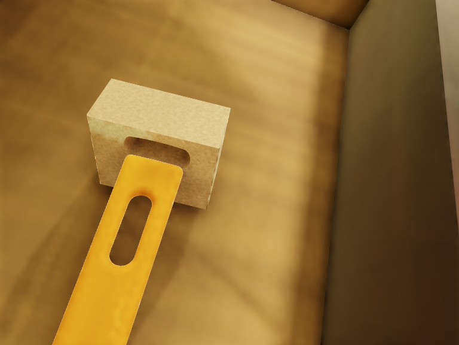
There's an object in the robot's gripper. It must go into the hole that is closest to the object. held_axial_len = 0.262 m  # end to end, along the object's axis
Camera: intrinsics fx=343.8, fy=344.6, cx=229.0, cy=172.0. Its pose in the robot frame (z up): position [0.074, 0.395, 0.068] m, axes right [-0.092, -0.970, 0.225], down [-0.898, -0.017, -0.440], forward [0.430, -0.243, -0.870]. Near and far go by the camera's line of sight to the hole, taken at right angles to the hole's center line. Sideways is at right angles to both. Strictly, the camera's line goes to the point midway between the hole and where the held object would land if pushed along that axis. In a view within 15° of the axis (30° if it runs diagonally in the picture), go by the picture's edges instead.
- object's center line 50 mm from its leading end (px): (106, 294)
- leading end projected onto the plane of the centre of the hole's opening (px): (163, 143)

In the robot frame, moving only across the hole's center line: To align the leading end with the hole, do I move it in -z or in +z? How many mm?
-z, 7 mm
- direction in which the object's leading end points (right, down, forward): [0.20, -0.85, 0.48]
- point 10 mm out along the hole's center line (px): (149, 170)
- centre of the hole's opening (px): (157, 152)

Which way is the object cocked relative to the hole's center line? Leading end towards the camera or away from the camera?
towards

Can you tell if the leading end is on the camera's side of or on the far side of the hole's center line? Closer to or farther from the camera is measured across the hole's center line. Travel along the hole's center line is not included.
camera's side

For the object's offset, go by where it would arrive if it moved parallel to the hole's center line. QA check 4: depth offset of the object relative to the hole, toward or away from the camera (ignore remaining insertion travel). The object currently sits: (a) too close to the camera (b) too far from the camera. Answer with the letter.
a

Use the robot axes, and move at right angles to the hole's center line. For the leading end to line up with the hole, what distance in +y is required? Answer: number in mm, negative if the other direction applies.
2

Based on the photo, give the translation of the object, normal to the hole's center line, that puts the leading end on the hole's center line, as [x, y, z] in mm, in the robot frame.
[-0.7, 2.3, -6.7]
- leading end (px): (155, 161)

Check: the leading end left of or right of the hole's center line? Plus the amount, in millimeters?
right, 1 mm

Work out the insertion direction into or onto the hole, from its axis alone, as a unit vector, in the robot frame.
[0.93, -0.31, -0.20]
